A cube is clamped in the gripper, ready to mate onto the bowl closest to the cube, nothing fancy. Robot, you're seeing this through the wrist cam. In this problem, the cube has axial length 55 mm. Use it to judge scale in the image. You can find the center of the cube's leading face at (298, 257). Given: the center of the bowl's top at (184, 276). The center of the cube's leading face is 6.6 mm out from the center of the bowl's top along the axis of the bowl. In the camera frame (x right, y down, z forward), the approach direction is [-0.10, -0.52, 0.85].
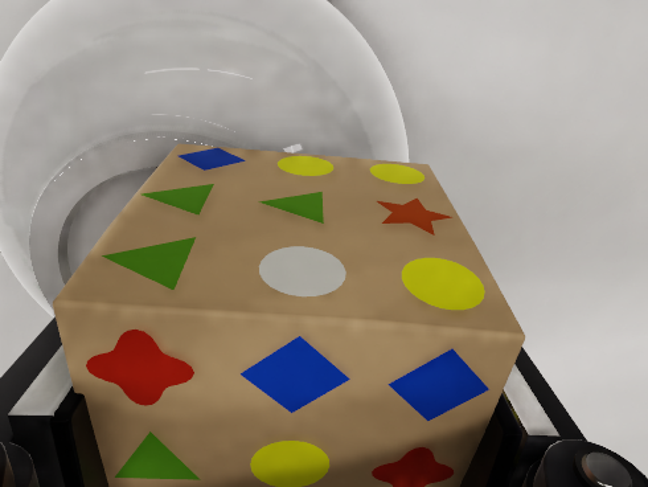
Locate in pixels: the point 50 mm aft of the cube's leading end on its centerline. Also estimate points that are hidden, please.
(291, 436)
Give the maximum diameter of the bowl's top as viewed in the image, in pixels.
301 px
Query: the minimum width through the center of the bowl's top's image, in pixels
234 px
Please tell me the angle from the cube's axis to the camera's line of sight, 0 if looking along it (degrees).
32°
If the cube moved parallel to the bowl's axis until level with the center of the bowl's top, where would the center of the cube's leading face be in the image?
(297, 244)
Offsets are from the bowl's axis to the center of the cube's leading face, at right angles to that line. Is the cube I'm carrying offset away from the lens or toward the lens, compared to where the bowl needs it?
It's offset toward the lens.
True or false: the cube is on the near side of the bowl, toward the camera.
True
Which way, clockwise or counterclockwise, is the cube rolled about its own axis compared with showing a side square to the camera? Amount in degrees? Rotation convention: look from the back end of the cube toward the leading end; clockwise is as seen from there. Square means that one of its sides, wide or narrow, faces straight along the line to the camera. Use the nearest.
clockwise, 2°
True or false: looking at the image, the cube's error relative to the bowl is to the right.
True
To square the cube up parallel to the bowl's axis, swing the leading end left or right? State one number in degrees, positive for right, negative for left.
-2
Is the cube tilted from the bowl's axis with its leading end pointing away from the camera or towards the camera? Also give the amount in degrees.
towards, 1°
